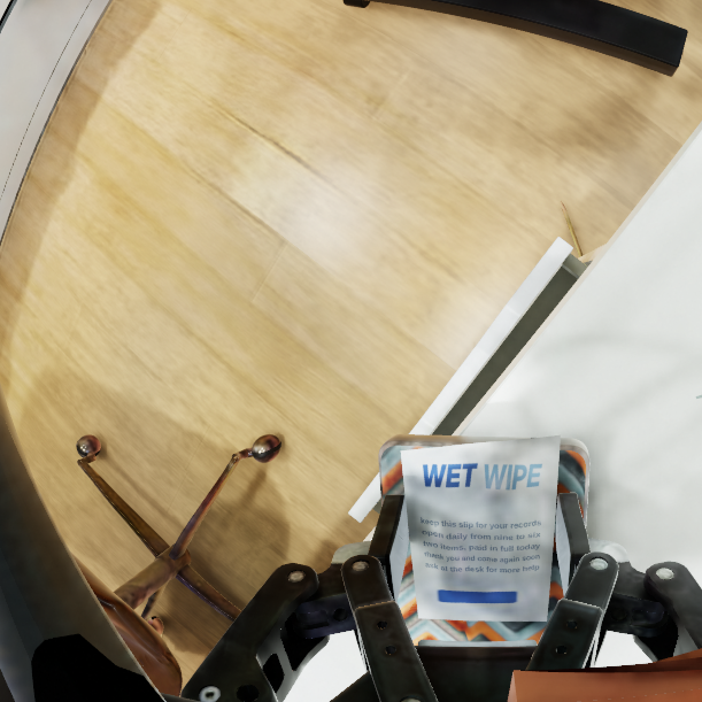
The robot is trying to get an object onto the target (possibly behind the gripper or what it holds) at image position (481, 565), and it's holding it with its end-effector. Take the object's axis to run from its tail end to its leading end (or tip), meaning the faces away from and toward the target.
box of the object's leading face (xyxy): [399, 440, 559, 620]
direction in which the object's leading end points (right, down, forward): [0.11, -0.37, 0.92]
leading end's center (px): (481, 540)
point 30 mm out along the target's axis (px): (471, 607)
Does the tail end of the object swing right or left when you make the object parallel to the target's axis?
left
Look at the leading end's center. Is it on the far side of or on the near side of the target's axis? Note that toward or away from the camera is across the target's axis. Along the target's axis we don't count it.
near side
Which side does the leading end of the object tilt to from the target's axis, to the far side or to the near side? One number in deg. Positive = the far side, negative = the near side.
-9
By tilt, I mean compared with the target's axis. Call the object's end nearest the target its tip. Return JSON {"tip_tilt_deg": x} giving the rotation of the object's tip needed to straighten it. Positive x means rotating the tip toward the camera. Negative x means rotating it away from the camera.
{"tip_tilt_deg": -9}
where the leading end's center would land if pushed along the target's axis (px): (484, 528)
